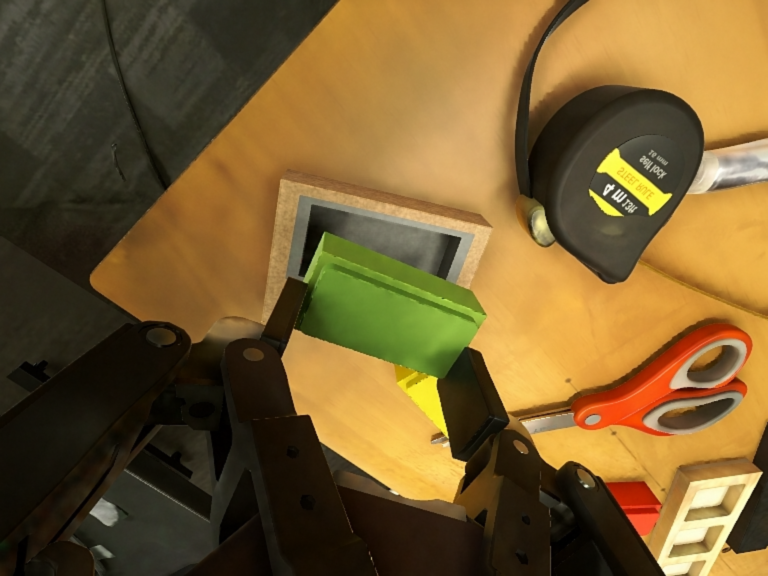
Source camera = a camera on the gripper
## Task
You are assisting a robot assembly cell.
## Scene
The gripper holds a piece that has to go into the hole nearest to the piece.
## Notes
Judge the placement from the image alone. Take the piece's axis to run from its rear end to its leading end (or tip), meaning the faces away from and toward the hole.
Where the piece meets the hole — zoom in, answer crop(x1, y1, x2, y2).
crop(210, 110, 550, 450)
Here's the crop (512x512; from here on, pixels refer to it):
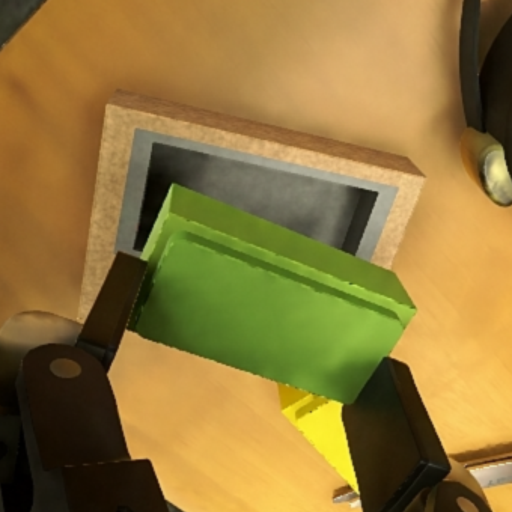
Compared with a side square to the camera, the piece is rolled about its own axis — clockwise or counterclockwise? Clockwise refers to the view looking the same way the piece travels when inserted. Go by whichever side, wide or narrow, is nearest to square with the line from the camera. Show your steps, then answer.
Across its leading end, its midline runs from (148, 236) to (366, 318)
Square to the camera, that would run from (144, 299) to (381, 260)
So it's rolled about 33° clockwise
Answer: Clockwise
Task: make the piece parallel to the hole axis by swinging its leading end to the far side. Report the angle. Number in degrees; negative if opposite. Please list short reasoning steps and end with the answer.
If it were straight, the piece would be seen about 30° from end-on
It's seen about 29° from end-on
Its rear end leans 30 - 29 = 1° to the near side, so its leading end points to the far side
Answer: -1
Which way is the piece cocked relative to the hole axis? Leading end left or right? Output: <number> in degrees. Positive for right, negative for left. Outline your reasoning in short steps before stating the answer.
Leading end at (263, 279)
20 mm back along its center line: (269, 320)
If it were straight, that would be at (269, 321)
The difference has a component of 0.4 px right
At about 4.26 px/mm, that's 0.4 / 4.26 = 0.1 mm
Its rear end leans asin(0.1 / 20) = 0° that way
Answer: 0
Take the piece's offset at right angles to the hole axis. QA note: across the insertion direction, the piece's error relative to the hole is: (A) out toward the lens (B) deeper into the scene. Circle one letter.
B
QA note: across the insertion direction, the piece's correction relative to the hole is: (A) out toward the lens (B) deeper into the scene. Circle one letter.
A
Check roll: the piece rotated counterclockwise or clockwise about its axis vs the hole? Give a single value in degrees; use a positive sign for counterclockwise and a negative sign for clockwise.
-11
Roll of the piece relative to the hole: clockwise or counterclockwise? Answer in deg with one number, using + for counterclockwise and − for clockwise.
-11
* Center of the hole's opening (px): (255, 221)
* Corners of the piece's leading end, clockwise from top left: (171, 181), (395, 272), (339, 361), (127, 287)
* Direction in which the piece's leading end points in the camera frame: [-0.08, -0.46, 0.89]
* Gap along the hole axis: 22.3 mm
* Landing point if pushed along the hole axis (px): (257, 243)
